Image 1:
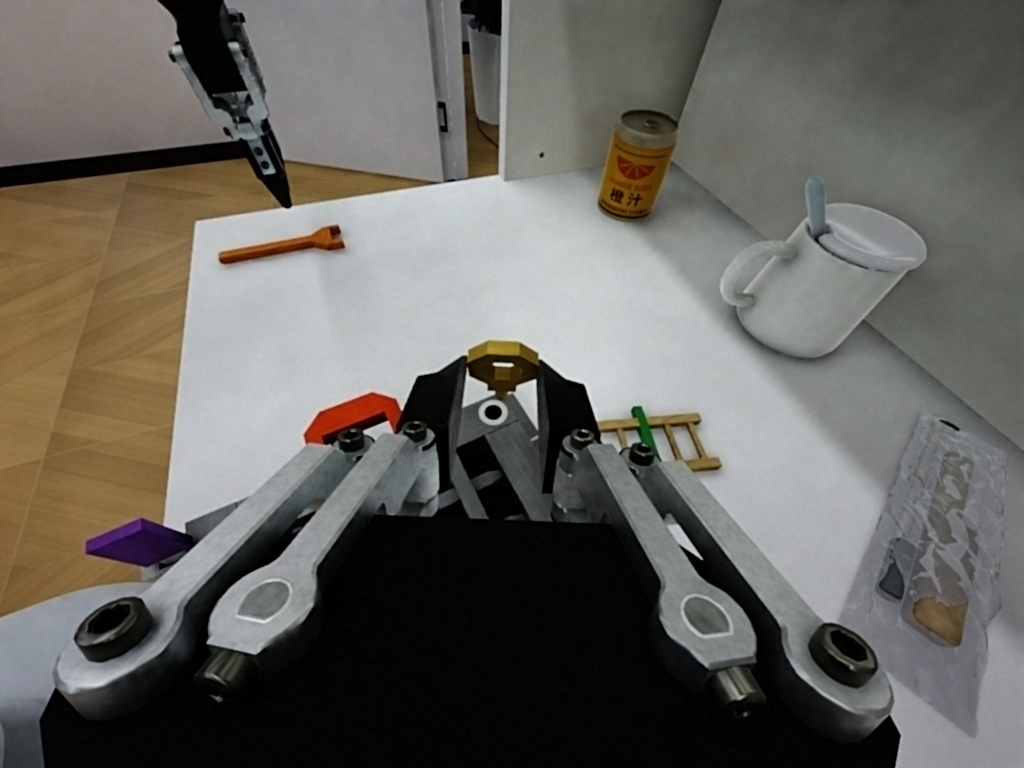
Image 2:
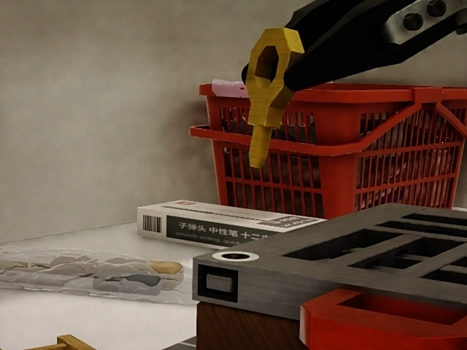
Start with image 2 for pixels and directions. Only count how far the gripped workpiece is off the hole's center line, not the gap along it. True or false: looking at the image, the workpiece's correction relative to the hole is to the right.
False
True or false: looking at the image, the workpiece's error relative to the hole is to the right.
True
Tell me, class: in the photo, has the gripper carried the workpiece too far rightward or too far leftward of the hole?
It has carried it too far rightward.
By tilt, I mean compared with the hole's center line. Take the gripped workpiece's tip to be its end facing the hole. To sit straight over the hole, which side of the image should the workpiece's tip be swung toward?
Right
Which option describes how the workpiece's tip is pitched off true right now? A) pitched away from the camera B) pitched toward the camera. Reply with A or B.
B
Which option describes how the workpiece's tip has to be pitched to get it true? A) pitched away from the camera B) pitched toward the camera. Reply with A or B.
A
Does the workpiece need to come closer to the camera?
Yes.
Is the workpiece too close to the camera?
No.
